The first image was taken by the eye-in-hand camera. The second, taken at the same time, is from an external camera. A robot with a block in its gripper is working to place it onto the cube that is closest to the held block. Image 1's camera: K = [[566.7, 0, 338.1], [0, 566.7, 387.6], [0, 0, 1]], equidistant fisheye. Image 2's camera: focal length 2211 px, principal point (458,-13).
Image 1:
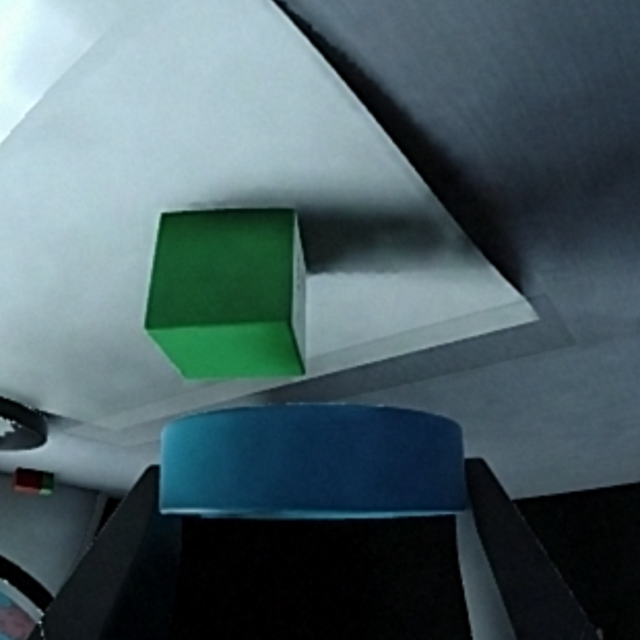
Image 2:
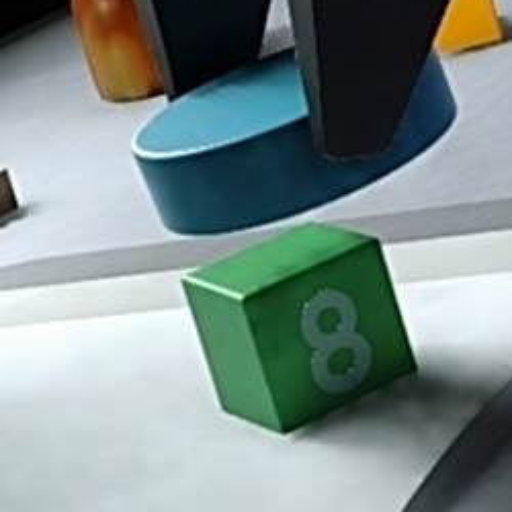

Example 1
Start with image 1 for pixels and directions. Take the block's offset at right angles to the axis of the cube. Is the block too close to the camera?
Yes.
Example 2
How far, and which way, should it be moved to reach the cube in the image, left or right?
15 mm left
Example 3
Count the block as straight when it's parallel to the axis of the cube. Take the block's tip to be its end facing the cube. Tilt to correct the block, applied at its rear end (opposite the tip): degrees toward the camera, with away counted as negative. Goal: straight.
5°
